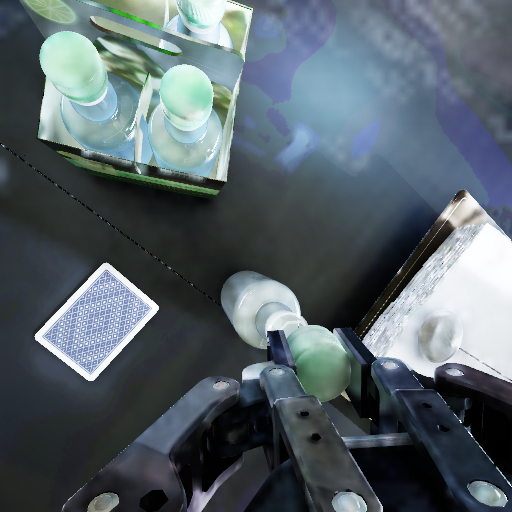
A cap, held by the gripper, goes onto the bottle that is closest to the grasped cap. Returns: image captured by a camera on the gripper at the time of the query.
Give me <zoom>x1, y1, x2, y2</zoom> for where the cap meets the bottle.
<zoom>250, 270, 380, 400</zoom>
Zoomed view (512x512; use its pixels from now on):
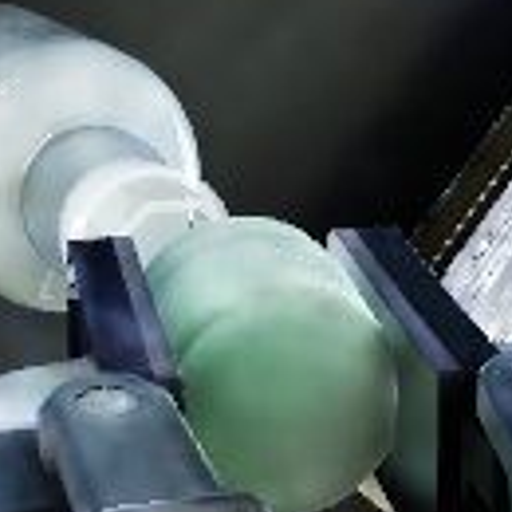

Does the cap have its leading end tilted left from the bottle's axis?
no

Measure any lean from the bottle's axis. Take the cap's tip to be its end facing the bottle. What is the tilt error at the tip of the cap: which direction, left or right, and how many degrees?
Right, 7°

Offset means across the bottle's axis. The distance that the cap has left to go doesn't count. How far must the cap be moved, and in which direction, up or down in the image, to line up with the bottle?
3.0 mm down

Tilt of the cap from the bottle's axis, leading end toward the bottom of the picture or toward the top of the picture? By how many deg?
up, 8°
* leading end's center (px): (237, 321)
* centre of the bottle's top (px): (175, 271)
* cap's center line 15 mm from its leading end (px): (269, 385)
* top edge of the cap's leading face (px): (241, 214)
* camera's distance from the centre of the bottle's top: 20.3 cm
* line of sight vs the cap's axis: 27°
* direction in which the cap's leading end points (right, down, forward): [-0.07, -0.18, 0.98]
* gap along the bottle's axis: 32.8 mm
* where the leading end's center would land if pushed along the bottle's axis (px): (156, 250)
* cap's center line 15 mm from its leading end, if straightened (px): (286, 364)
